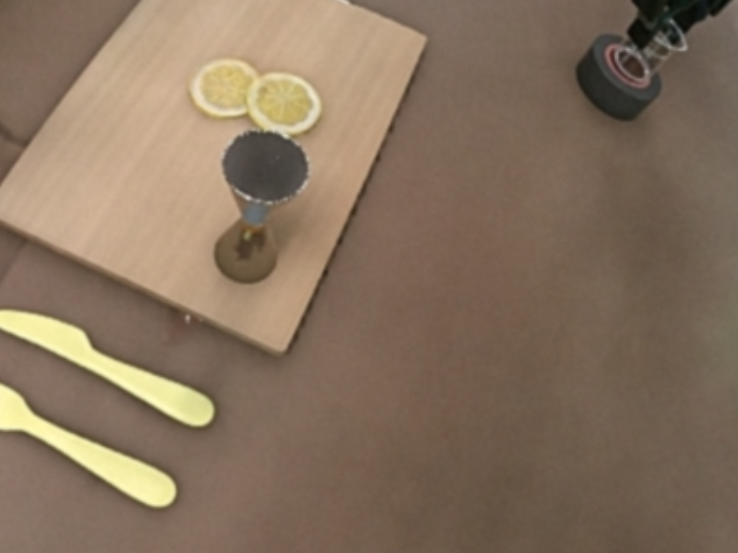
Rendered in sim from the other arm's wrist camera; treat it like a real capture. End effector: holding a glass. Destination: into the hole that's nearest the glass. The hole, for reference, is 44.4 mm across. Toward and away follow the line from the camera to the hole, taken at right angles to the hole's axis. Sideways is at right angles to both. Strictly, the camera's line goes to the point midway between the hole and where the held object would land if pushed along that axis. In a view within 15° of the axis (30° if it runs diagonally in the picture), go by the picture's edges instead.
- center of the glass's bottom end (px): [630, 65]
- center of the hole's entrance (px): [628, 65]
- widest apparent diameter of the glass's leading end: 42 px
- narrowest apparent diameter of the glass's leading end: 22 px
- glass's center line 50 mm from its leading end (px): [657, 34]
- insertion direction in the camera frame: [-0.06, 0.28, 0.96]
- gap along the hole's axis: 2 mm
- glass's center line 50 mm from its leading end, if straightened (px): [657, 33]
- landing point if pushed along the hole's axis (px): [629, 67]
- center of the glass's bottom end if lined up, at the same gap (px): [629, 64]
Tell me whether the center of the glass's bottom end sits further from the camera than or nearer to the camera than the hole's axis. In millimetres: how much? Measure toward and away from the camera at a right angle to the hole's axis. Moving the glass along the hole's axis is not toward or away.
Hard to tell from this view: somewhere between 7 mm nearer and 8 mm further. I'd look again from closer, or from another side.
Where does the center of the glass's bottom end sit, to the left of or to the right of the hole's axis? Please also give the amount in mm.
right, 2 mm
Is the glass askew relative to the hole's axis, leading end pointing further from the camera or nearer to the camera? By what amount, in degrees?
further, 1 degree
